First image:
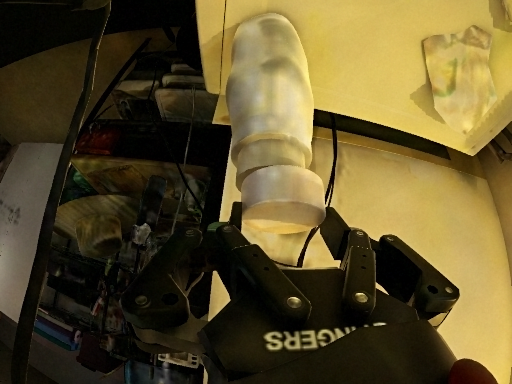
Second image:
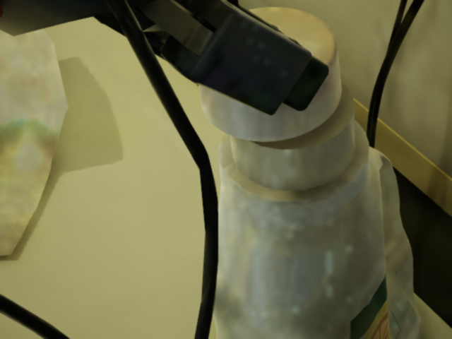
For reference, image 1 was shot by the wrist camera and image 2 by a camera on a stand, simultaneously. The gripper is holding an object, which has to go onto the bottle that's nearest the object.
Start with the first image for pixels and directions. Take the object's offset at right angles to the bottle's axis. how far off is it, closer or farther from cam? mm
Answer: closer, 2.9 mm

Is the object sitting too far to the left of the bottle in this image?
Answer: No

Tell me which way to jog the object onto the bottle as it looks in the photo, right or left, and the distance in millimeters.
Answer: Left, 8.7 millimeters
